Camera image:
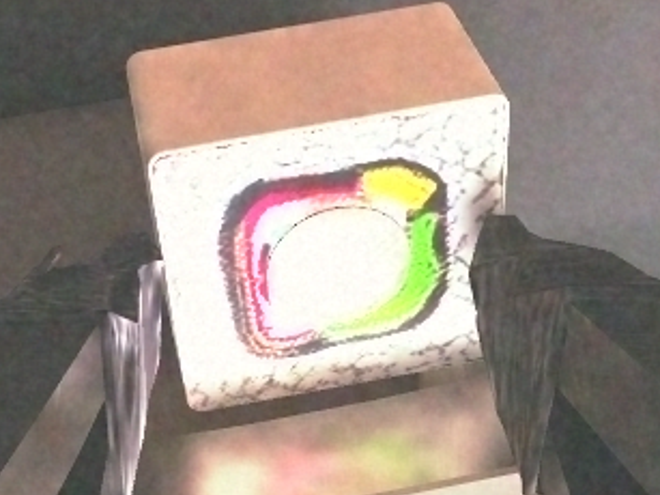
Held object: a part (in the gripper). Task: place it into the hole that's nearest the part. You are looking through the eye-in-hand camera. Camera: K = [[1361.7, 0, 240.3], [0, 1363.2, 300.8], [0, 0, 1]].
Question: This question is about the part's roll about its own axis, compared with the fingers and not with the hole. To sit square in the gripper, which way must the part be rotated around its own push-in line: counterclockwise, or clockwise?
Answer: It must be rotated clockwise, by 9 degrees.

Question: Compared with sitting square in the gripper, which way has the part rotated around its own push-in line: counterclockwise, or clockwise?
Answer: It has rotated counterclockwise, by 9 degrees.

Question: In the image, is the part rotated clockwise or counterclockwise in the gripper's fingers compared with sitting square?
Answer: counterclockwise

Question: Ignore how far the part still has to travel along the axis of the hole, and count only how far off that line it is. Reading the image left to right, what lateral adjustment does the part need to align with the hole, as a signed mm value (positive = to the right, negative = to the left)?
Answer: -4.8 mm

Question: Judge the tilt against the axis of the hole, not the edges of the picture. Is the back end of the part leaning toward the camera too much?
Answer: Yes

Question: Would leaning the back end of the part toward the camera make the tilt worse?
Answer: Yes

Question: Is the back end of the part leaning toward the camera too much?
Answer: Yes
